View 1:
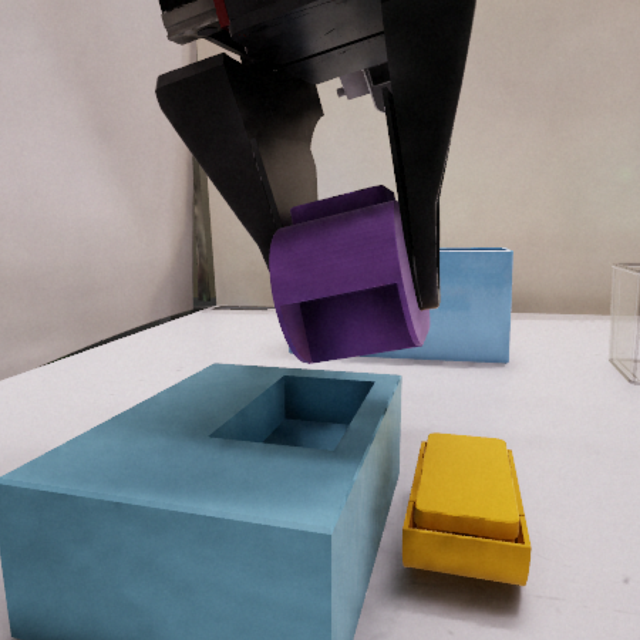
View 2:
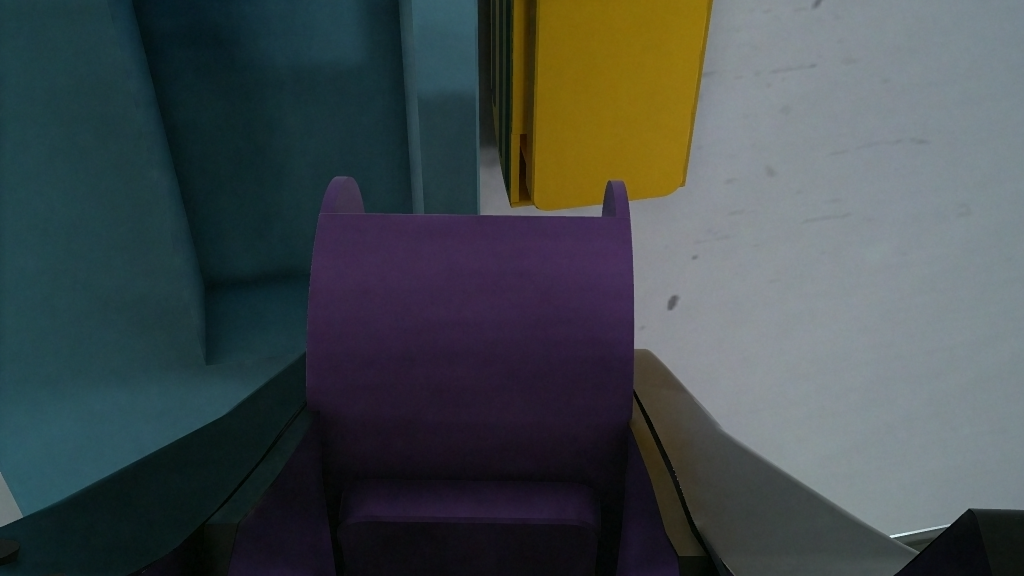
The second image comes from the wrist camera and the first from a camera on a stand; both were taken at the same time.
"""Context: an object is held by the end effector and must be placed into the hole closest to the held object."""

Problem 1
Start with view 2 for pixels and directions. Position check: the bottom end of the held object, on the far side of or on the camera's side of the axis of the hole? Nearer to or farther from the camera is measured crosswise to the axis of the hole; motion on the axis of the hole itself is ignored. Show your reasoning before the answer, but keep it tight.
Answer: View 2: leading end at (484, 306), hole at (294, 189)
View 1: leading end at (372, 345), hole at (303, 405)
Let g be the gap along the axis, d the offset away from view 2's camera, and s the offset to the right in view 2
s ≈ 22.7 mm
In view 2 it looks 17.3 mm out along the axis: 0.64 g + 0.77 d - 0.08 s = 17.3
In view 1 it looks 17.5 mm out along the axis: 0.95 g - 0.31 d - 0.07 s = 17.5
Solving: g = 22.2 mm, d = 6.4 mm
=> Far side
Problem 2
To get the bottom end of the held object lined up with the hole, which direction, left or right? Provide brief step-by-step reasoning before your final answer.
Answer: Leading end at (484, 306), hole at (294, 189)
Gap along the axis ≈ 22.2 mm
Pushed straight in, it lands at (457, 198)
Its miss has a component of 159.5 px right
Scale that way ≈ 7.03 px/mm
Offset = 159.5 / 7.03 = 22.7 mm
=> Left
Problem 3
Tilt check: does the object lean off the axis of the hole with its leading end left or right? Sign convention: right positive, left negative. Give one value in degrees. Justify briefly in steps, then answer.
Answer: Leading end at (484, 306)
30 mm back along its center line: (475, 492)
If it were straight, that would be at (531, 490)
The difference has a component of 54.9 px left
At about 8.73 px/mm, that's 54.9 / 8.73 = 6.3 mm
Its tail end leans asin(6.3 / 30) = 12° that way, so its leading end points right
=> 12
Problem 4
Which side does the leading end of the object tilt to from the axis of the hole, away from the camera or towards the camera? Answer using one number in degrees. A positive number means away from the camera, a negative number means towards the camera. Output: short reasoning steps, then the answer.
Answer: If it were straight, the object would be seen about 47° from end-on
It's seen about 45° from end-on
Its tail end leans 47 - 45 = 2° towards the camera, so its leading end points away from the camera
=> 2
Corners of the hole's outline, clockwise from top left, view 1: (207, 437), (284, 375), (375, 381), (333, 450)
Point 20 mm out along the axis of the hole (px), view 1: (303, 345)
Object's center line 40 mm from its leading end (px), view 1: (345, 210)
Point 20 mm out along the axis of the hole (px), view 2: (304, 289)
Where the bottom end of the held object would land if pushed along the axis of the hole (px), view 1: (371, 416)
